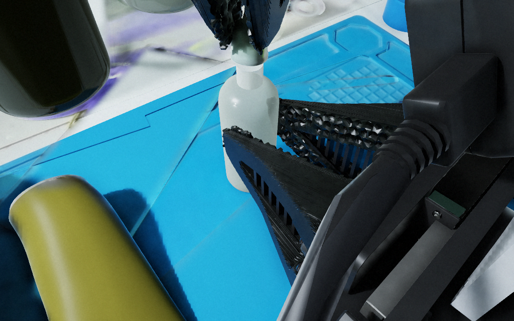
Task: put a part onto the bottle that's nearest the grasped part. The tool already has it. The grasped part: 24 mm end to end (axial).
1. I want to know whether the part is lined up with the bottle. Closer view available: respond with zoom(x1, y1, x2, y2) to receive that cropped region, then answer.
zoom(200, 20, 300, 120)
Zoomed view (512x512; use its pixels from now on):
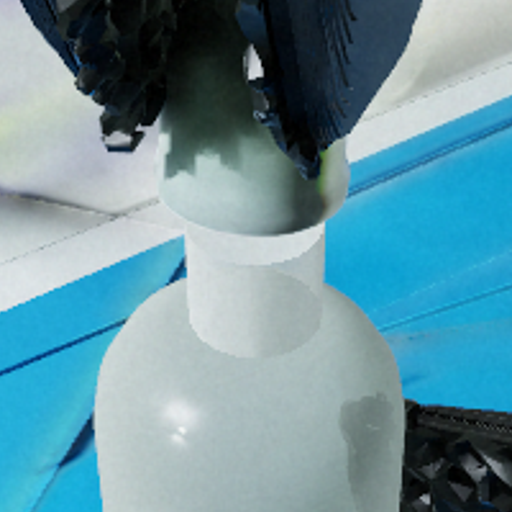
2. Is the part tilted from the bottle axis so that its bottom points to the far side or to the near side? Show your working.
If it were straight, the part would be seen about 53° from end-on
It's seen about 59° from end-on
Its upper end leans 59 - 53 = 6° to the far side, so its bottom points to the near side
Answer: Near side
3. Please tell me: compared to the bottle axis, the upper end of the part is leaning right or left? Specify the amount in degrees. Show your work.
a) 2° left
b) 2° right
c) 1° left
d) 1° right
Bottom at (251, 183)
10 mm back along its center line: (255, 58)
If it were straight, that would be at (250, 65)
The difference has a component of 5.8 px right
At about 13.98 px/mm, that's 5.8 / 13.98 = 0.4 mm
Its upper end leans asin(0.4 / 10) = 2° that way, so its bottom points left
Answer: b
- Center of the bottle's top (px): (255, 219)
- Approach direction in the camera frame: [0.00, 0.61, 0.80]
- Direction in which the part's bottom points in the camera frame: [-0.04, 0.68, 0.73]
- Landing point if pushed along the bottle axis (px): (252, 218)
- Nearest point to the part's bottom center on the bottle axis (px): (254, 184)
